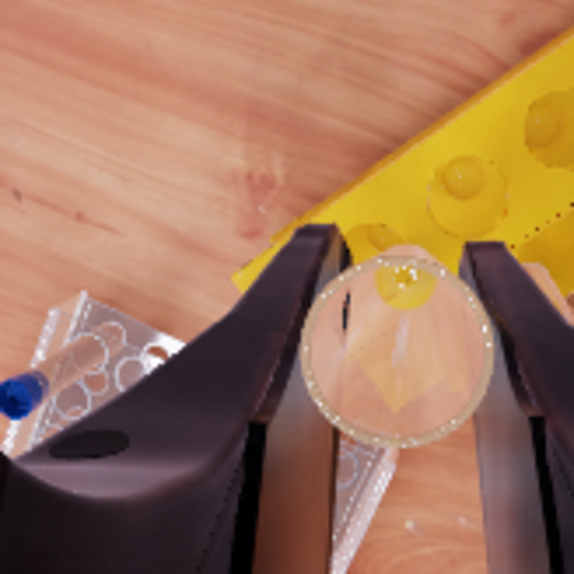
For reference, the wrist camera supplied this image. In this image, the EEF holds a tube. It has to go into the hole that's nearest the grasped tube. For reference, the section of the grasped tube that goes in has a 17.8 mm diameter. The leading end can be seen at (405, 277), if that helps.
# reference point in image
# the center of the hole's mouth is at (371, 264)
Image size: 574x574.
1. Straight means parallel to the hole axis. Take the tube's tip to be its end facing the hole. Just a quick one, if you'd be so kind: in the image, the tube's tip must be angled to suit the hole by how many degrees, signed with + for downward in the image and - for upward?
-7°
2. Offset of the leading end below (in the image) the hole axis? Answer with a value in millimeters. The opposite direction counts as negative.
2.8
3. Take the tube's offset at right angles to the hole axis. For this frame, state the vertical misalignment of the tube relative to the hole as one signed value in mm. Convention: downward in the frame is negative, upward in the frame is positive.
-2.8 mm
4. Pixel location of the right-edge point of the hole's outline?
(411, 264)
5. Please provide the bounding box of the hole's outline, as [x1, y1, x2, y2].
[331, 223, 411, 303]
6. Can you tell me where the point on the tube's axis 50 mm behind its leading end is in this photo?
(404, 286)
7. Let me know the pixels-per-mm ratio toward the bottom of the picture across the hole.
3.6
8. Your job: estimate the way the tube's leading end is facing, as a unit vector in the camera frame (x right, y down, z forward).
[0.04, 0.06, 1.00]
